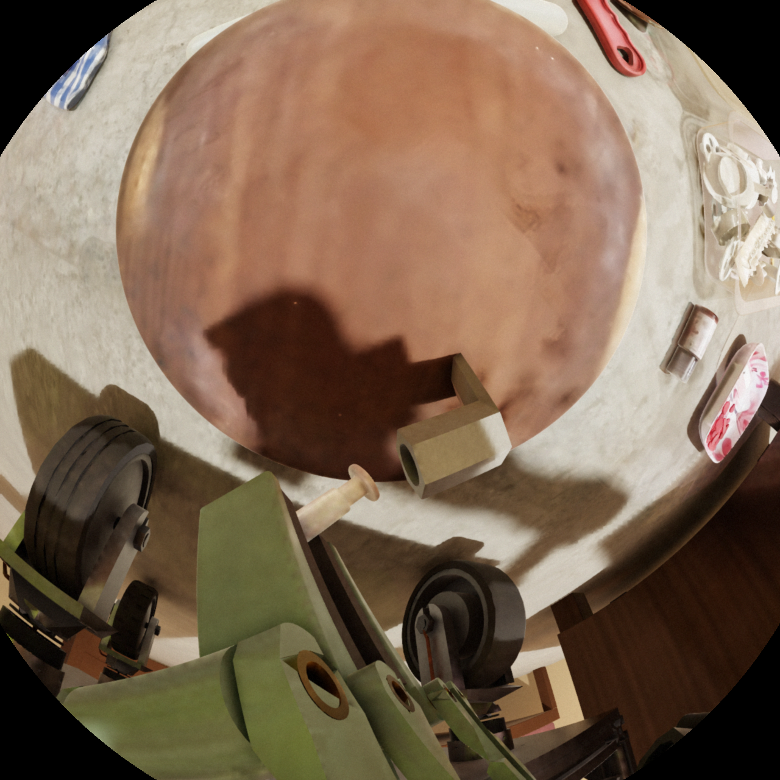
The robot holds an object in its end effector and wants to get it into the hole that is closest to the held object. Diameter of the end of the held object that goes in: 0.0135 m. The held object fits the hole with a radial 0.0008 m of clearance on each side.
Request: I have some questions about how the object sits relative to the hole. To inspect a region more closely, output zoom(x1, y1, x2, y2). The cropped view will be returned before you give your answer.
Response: zoom(270, 410, 460, 600)
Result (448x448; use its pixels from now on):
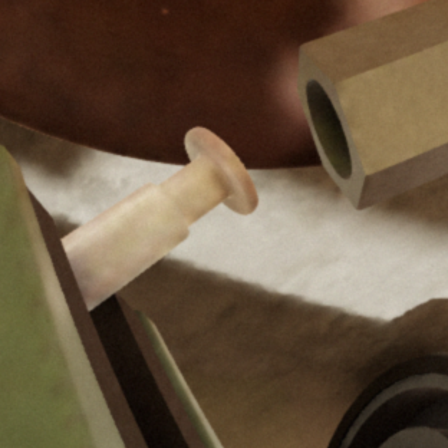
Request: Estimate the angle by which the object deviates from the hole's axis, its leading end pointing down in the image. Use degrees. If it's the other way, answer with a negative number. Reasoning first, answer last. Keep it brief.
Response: Leading end at (227, 166)
20 mm back along its center line: (105, 253)
If it were straight, that would be at (83, 213)
The difference has a component of 43.7 px down in the image
At about 7.85 px/mm, that's 43.7 / 7.85 = 5.6 mm
Its back end leans asin(5.6 / 20) = 16° that way, so its leading end points up in the image
Final answer: -16
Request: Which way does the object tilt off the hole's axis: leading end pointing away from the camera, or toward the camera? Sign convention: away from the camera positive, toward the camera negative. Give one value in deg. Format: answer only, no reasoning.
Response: 14
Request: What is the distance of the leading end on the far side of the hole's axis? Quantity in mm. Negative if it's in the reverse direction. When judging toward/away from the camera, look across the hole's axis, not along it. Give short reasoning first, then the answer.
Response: Leading end at (227, 166), hole at (328, 129)
Gap along the axis ≈ 15.0 mm
Pushed straight in, it lands at (332, 128)
Its miss has a component of 4.0 px toward the camera
Scale that way ≈ 1.78 px/mm
Offset = 4.0 / 1.78 = 2.2 mm
Final answer: -2.2
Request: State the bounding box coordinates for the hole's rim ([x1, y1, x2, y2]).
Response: [306, 78, 351, 180]
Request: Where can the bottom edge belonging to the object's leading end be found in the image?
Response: (257, 207)
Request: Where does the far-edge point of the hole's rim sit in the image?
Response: (316, 133)
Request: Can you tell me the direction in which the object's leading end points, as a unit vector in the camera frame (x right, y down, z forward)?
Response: [0.72, -0.44, 0.53]
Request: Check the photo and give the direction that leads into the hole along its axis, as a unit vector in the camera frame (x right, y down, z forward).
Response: [0.92, -0.28, 0.26]
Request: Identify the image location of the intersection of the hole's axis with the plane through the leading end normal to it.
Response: (226, 166)
